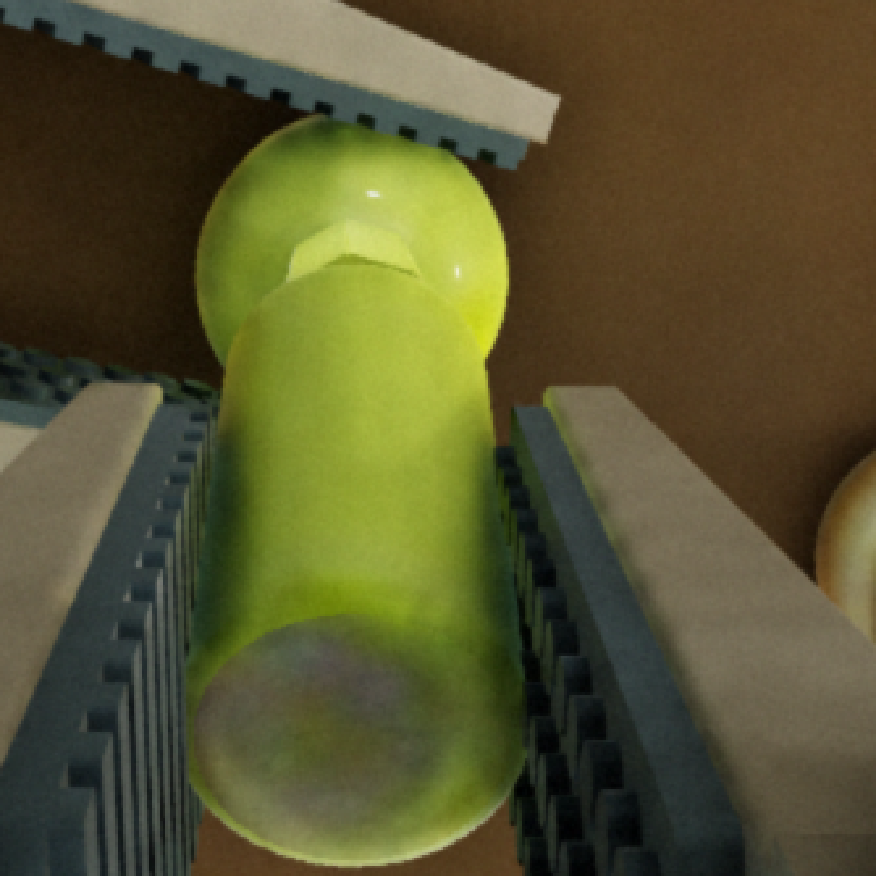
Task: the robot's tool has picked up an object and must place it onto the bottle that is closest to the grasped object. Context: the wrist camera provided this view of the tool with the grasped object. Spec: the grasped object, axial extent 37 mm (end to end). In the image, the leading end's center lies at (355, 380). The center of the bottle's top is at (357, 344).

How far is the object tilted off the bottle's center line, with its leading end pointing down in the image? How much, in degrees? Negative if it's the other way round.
-19
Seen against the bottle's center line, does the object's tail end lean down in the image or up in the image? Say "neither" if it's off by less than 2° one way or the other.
Down
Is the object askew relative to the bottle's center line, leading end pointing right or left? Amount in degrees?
Right, 1°
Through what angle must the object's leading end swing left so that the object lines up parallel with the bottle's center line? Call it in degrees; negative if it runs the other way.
1
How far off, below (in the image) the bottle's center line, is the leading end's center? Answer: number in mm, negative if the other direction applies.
0.5
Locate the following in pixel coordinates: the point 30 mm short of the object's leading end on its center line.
(353, 660)
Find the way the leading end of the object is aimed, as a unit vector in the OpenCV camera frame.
[0.00, -0.61, 0.80]
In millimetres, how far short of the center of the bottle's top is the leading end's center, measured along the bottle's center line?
Can't tell exactly from nearly end-on: probably 9 to 23 mm. A look from the side would settle it.
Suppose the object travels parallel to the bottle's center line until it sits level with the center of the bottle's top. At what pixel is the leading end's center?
(352, 351)
